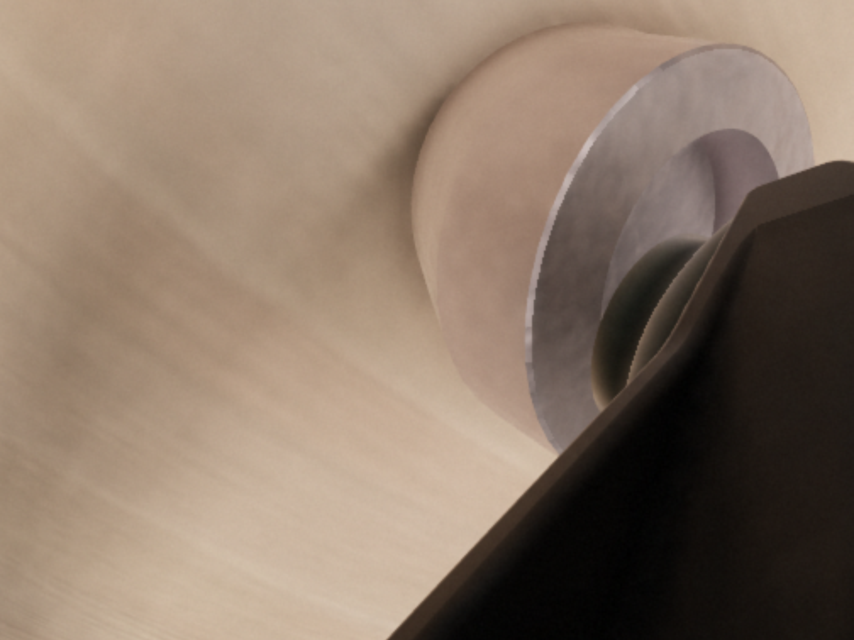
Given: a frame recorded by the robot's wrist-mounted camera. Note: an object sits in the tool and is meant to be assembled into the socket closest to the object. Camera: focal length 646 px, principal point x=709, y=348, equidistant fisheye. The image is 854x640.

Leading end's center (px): x=666, y=333
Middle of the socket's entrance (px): x=705, y=275
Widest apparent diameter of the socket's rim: 296 px
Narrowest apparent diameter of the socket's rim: 157 px
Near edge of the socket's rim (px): x=620, y=232
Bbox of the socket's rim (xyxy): [600, 129, 781, 410]
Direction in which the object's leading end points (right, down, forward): [-0.79, -0.37, 0.48]
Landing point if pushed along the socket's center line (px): x=592, y=300
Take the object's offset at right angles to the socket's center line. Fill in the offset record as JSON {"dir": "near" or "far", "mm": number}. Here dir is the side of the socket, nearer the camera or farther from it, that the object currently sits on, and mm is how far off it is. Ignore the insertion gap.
{"dir": "near", "mm": 32.7}
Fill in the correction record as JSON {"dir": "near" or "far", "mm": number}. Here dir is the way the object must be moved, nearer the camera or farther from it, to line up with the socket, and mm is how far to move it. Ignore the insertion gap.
{"dir": "far", "mm": 32.7}
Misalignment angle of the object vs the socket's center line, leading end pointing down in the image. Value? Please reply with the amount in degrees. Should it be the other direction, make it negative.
-0.6
